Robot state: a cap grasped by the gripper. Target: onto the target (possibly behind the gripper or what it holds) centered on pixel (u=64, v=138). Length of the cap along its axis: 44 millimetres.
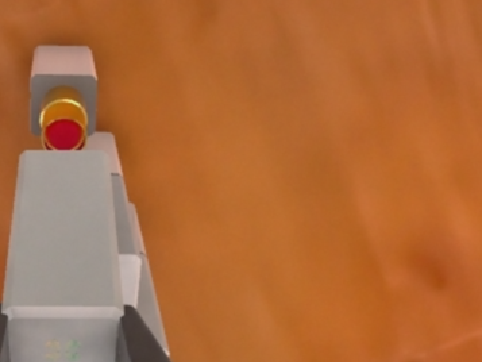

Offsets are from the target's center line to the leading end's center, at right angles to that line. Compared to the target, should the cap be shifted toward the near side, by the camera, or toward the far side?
Toward the near side, 2 mm.
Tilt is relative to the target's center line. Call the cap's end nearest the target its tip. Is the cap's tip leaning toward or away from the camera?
It's leaning toward the camera.
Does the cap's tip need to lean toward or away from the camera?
It needs to lean away from the camera.
